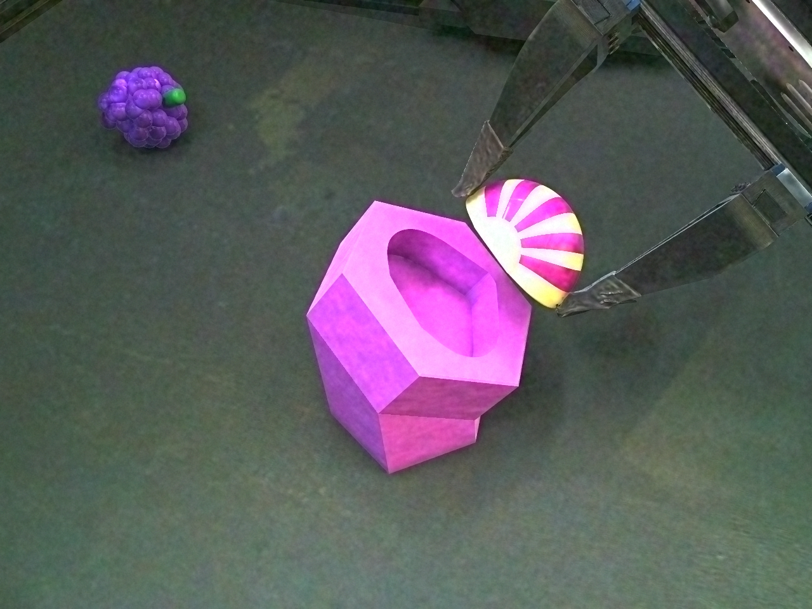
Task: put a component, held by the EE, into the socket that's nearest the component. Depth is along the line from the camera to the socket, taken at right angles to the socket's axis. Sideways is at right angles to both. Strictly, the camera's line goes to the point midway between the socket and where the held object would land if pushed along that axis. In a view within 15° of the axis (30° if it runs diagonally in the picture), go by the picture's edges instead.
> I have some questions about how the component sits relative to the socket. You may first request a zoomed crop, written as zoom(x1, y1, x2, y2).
zoom(280, 190, 610, 520)
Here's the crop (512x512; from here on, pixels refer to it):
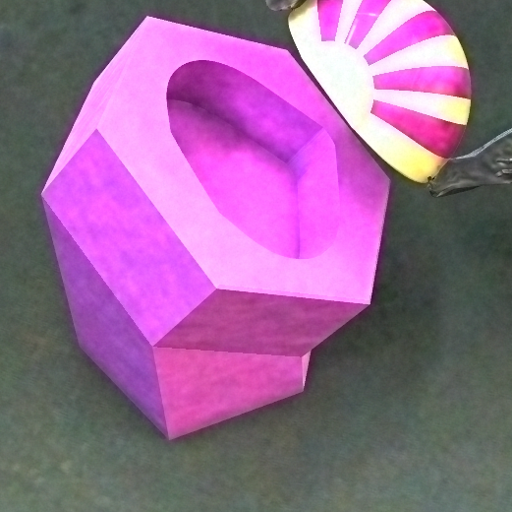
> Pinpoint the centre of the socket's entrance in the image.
[257, 155]
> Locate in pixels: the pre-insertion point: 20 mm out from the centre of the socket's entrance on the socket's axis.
[302, 110]
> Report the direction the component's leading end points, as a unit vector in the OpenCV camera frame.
[-0.68, 0.61, 0.41]
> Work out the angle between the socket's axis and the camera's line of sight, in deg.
52°
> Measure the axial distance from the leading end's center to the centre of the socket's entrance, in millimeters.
22.1 mm
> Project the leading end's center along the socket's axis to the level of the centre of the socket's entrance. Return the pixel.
[307, 146]
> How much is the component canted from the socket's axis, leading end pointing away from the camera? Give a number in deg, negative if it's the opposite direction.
-16
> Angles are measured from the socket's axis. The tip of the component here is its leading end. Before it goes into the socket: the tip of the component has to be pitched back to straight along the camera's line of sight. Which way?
Away from the lens
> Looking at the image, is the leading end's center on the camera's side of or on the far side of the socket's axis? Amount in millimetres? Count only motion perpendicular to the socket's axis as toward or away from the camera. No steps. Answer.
Far side, 18.4 mm
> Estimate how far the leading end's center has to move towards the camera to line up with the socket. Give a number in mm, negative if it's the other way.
18.4
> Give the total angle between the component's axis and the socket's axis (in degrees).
17°
